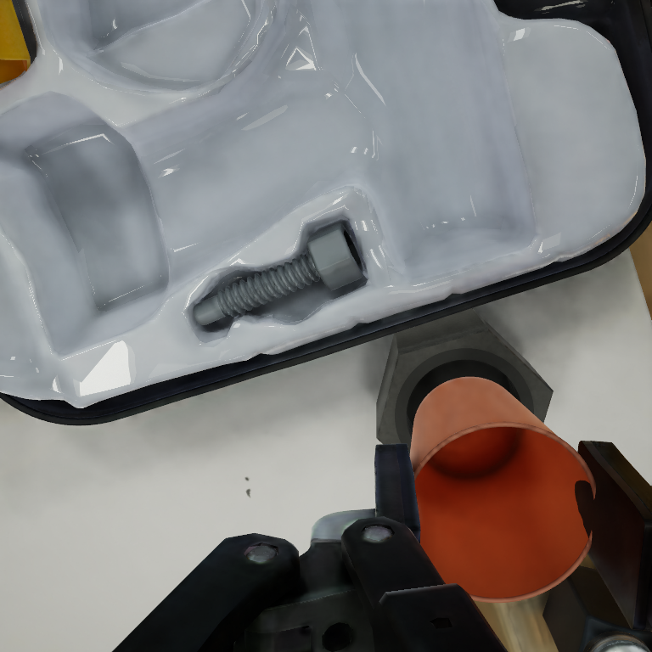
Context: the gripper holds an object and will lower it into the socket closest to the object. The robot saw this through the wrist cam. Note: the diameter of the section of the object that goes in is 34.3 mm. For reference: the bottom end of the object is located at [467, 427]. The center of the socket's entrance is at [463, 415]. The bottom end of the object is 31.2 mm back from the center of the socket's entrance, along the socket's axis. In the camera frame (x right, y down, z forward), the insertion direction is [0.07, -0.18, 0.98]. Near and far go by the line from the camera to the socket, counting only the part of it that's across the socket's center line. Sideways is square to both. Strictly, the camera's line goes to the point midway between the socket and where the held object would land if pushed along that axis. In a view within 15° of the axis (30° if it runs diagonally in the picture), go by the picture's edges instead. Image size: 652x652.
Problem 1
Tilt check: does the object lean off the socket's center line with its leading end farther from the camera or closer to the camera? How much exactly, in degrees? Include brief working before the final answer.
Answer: Leading end at [467, 427]
50 mm back along its center line: [500, 511]
If it were straight, that would be at [496, 503]
The difference has a component of 9.3 px farther from the camera
At about 4.49 px/mm, that's 9.3 / 4.49 = 2.1 mm
Its rear end leans asin(2.1 / 50) = 2° that way, so its leading end points closer to the camera
=> 2° closer

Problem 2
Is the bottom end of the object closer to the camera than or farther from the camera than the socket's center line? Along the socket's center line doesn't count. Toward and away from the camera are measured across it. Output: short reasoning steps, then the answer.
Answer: Leading end at [467, 427], socket at [463, 415]
Gap along the axis ≈ 31.2 mm
Pushed straight in, it lands at [455, 396]
Its miss has a component of 21.0 px closer to the camera
Scale that way ≈ 3.04 px/mm
Offset = 21.0 / 3.04 = 6.9 mm
=> closer

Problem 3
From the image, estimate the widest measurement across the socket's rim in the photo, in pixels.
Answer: 116

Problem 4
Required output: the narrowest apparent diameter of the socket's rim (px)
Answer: 109

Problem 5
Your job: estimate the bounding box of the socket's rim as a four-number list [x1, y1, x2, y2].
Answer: [406, 359, 522, 469]

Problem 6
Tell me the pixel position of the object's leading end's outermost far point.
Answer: [485, 475]

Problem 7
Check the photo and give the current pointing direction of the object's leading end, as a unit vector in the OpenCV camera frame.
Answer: [0.04, -0.22, 0.97]

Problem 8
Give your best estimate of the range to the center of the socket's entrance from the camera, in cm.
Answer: 24.2 cm
